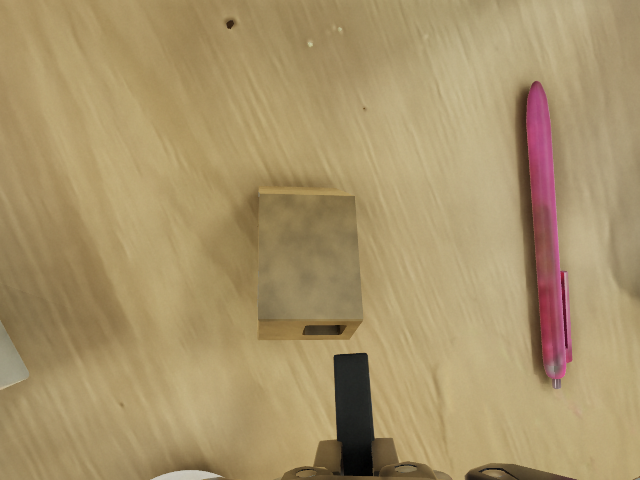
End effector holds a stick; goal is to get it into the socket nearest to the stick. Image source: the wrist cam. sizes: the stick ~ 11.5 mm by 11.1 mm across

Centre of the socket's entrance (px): (323, 330)
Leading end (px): (351, 357)
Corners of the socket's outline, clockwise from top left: (305, 325), (347, 325), (341, 334), (301, 335)
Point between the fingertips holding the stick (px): (358, 472)
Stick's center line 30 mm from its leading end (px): (357, 454)
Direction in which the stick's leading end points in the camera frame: [-0.03, -0.87, 0.49]
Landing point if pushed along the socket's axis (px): (349, 332)

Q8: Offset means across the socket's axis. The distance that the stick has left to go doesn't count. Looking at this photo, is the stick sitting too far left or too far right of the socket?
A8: It's sitting too far right.

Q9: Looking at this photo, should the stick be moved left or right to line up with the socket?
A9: It should be moved left.

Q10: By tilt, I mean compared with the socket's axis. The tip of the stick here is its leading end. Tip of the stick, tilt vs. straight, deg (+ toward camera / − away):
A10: -5.5°

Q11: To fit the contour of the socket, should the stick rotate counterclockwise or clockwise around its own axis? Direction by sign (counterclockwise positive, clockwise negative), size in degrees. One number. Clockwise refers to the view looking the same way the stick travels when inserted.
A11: -12.1

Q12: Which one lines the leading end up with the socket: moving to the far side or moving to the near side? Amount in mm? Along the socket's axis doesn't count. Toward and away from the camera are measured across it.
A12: Near side, 4.9 mm

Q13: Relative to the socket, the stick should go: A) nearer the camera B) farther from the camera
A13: A
